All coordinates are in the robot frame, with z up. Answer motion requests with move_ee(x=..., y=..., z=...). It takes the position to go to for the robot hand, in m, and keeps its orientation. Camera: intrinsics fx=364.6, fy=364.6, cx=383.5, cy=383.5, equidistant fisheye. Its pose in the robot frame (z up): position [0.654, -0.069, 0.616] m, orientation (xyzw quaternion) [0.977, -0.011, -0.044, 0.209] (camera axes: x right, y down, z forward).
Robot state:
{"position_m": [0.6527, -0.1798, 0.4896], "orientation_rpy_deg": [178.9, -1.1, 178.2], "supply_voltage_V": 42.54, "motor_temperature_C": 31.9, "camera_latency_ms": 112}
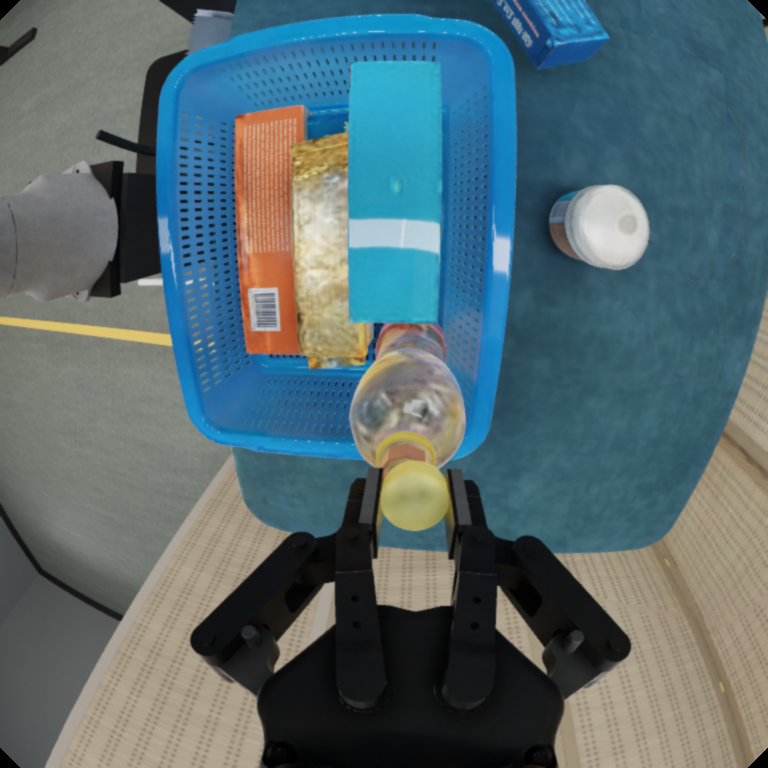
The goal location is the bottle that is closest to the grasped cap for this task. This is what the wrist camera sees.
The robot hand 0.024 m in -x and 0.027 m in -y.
move_ee(x=0.6287, y=-0.2068, z=0.4896)
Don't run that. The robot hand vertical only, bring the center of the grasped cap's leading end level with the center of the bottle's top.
move_ee(x=0.6527, y=-0.1798, z=0.4829)
